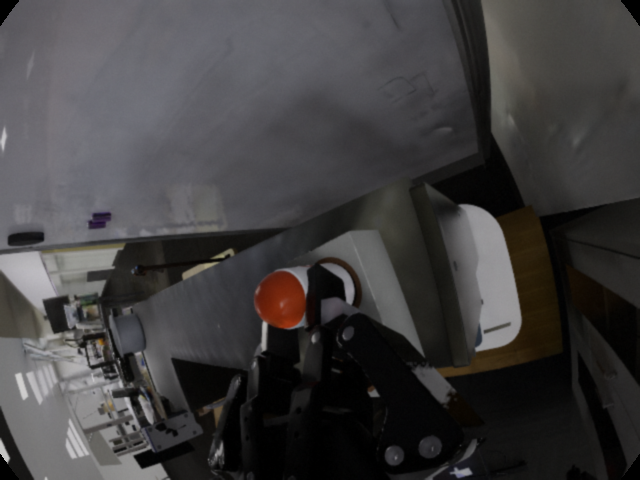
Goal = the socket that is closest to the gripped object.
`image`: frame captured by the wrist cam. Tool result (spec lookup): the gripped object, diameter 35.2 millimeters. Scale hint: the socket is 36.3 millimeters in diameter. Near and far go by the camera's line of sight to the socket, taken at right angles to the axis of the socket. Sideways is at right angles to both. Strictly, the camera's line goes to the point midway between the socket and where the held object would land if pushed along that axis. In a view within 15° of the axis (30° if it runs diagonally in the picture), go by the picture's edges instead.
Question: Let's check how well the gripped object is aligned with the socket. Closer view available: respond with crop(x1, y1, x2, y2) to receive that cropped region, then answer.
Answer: crop(250, 210, 390, 350)
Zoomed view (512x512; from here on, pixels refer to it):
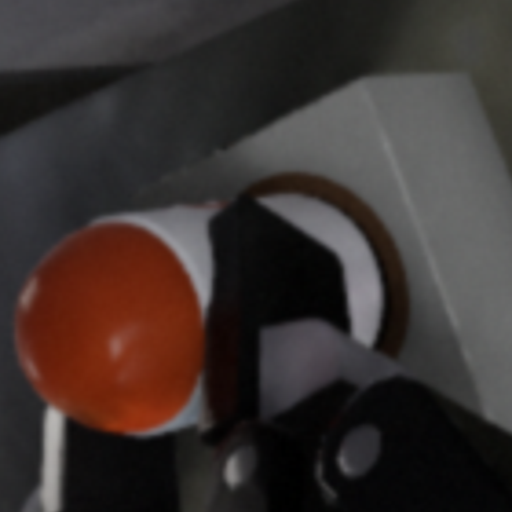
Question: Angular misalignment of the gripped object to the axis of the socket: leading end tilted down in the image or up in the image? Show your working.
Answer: Leading end at (299, 292)
50 mm back along its center line: (102, 330)
If it were straight, that would be at (99, 363)
The difference has a component of 29.9 px up in the image
At about 7.27 px/mm, that's 29.9 / 7.27 = 4.1 mm
Its rear end leans asin(4.1 / 50) = 5° that way, so its leading end points down in the image
So: Down
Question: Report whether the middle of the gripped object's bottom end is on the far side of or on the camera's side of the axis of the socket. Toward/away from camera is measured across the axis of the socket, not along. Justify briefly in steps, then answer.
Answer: Leading end at (299, 292), socket at (301, 292)
Gap along the axis ≈ 3.0 mm
Pushed straight in, it lands at (308, 289)
Its miss has a component of 7.9 px towards the camera
Scale that way ≈ 4.52 px/mm
Offset = 7.9 / 4.52 = 1.7 mm
So: Camera's side
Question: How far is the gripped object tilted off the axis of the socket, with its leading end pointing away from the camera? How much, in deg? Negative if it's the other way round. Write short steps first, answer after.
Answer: If it were straight, the gripped object would be seen about 36° from end-on
It's seen about 33° from end-on
Its rear end leans 36 - 33 = 3° towards the camera, so its leading end points away from the camera
So: 3
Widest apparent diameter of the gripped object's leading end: 194 px
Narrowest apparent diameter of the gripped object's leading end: 163 px
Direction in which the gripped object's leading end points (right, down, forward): [0.57, 0.05, 0.82]
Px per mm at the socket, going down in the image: 5.5
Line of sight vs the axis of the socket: 36 degrees
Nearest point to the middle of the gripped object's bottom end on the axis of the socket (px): (292, 295)
